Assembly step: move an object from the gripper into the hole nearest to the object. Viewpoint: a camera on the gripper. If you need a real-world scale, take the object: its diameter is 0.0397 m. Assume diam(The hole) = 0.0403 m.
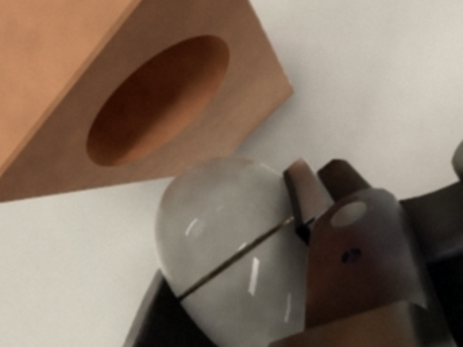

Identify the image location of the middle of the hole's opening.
(164, 108)
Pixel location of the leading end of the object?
(186, 171)
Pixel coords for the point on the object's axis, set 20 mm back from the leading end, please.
(231, 233)
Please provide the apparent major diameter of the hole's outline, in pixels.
179
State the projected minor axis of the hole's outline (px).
75
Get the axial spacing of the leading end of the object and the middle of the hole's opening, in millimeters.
12.3
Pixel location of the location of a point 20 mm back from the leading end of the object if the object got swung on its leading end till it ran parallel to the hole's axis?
(237, 229)
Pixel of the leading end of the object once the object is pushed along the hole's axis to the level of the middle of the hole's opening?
(156, 136)
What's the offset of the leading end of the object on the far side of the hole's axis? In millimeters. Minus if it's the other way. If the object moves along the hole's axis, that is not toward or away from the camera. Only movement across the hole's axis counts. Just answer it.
10.3
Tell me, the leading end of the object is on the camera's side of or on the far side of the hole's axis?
Far side
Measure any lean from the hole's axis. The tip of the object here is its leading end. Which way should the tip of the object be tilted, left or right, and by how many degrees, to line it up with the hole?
Left, 5 degrees
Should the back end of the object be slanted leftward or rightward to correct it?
It should be slanted rightward.
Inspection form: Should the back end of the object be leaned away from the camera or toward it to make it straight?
The back end should be leaned 3° away from the camera.
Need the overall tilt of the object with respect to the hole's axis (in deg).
6
